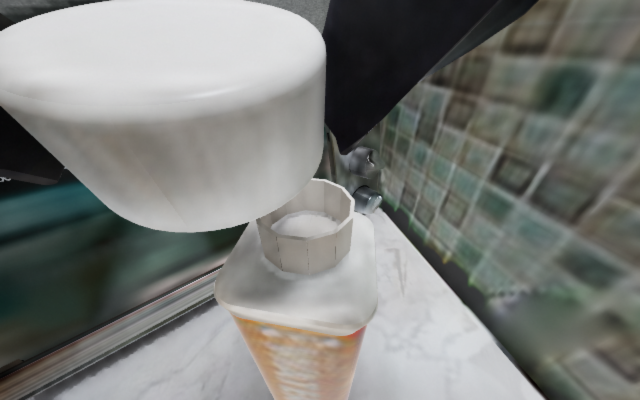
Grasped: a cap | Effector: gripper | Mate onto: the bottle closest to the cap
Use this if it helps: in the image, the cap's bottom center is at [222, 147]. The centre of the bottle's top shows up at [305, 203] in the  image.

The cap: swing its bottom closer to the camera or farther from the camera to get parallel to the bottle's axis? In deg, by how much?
15.3° closer
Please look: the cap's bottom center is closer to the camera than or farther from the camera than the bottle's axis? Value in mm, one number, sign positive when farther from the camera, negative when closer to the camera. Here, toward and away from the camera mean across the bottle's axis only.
-16
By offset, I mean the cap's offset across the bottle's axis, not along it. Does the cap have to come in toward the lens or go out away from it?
out
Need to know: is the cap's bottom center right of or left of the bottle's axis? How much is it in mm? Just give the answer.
19 mm left
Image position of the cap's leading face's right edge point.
[320, 138]
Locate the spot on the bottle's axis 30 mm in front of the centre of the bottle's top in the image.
[299, 120]
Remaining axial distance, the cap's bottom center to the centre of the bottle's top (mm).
31 mm
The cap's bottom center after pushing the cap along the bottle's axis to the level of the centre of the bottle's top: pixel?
[251, 246]
